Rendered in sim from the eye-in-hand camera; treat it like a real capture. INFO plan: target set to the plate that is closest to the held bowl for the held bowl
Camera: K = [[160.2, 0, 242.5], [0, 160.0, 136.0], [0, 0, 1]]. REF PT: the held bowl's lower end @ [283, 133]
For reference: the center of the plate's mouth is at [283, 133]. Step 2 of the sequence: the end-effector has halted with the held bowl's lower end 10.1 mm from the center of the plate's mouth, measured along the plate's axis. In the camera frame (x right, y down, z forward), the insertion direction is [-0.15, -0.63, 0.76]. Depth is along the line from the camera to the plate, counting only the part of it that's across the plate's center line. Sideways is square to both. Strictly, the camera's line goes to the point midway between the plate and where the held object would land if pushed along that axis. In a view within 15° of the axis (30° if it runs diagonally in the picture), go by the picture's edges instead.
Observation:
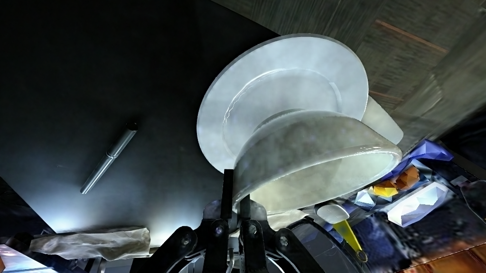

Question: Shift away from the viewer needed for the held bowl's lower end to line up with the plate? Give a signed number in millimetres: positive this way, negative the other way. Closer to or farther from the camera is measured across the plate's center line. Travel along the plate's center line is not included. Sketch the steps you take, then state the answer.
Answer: Leading end at [283, 133], plate at [283, 133]
Gap along the axis ≈ 10.1 mm
Pushed straight in, it lands at [280, 127]
Its miss has a component of 6.2 px toward the viewer
Scale that way ≈ 0.65 px/mm
Offset = 6.2 / 0.65 = 9.5 mm
Answer: 9.5
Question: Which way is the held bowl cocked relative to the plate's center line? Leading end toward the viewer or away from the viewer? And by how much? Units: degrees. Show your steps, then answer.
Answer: Leading end at [283, 133]
50 mm back along its center line: [303, 178]
If it were straight, that would be at [304, 171]
The difference has a component of 7.3 px away from the viewer
At about 0.64 px/mm, that's 7.3 / 0.64 = 11.4 mm
Its back end leans asin(11.4 / 50) = 13° that way, so its leading end points toward the viewer
Answer: 13 deg toward
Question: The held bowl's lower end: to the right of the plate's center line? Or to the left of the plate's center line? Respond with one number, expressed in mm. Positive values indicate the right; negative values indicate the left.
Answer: 0.0
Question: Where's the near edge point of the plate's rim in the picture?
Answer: [243, 62]
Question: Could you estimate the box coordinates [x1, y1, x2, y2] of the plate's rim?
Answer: [202, 43, 363, 181]
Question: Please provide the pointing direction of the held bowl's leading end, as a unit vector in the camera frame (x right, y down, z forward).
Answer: [-0.19, -0.79, 0.58]
